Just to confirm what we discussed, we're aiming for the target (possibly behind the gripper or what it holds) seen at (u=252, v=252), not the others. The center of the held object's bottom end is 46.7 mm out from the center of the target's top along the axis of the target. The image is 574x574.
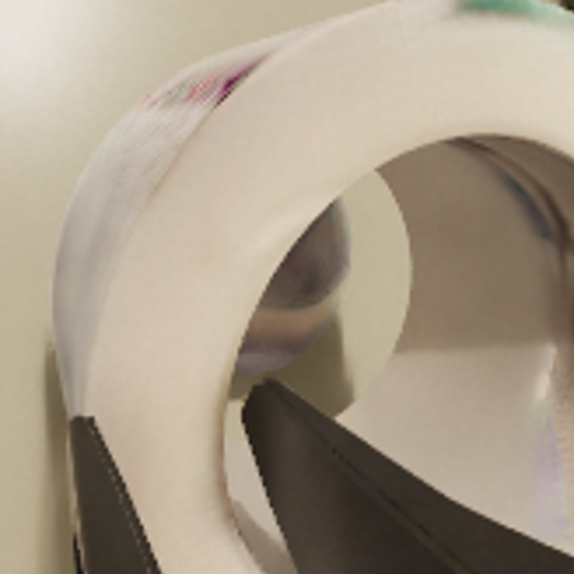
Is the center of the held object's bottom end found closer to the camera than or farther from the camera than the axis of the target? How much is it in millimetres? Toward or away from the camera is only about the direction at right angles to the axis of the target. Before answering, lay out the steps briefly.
Leading end at [276, 289], target at [252, 252]
Gap along the axis ≈ 46.7 mm
Pushed straight on, it lands at [230, 279]
Its miss has a component of 17.6 px closer to the camera
Scale that way ≈ 3.23 px/mm
Offset = 17.6 / 3.23 = 5.4 mm
=> 5.4 mm closer
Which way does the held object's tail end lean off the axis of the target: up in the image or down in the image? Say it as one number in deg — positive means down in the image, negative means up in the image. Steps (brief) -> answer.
Leading end at [276, 289]
50 mm back along its center line: [353, 335]
If it were straight, that would be at [351, 305]
The difference has a component of 30.4 px down in the image
At about 5.05 px/mm, that's 30.4 / 5.05 = 6.0 mm
Its tail end leans asin(6.0 / 50) = 7° that way, so its leading end points up in the image
=> 7
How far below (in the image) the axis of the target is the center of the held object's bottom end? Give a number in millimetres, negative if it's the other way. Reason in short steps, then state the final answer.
Leading end at [276, 289], target at [252, 252]
Gap along the axis ≈ 46.7 mm
Pushed straight on, it lands at [230, 279]
Its miss has a component of 29.8 px down in the image
Scale that way ≈ 3.35 px/mm
Offset = 29.8 / 3.35 = 8.9 mm
=> 8.9
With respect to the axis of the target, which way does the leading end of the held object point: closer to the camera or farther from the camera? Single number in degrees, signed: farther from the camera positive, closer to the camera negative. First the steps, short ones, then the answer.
Leading end at [276, 289]
50 mm back along its center line: [353, 335]
If it were straight, that would be at [351, 305]
The difference has a component of 7.4 px farther from the camera
At about 4.68 px/mm, that's 7.4 / 4.68 = 1.6 mm
Its tail end leans asin(1.6 / 50) = 2° that way, so its leading end points closer to the camera
=> -2
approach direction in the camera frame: [-0.37, 0.03, 0.93]
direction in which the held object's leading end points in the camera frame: [-0.38, -0.09, 0.92]
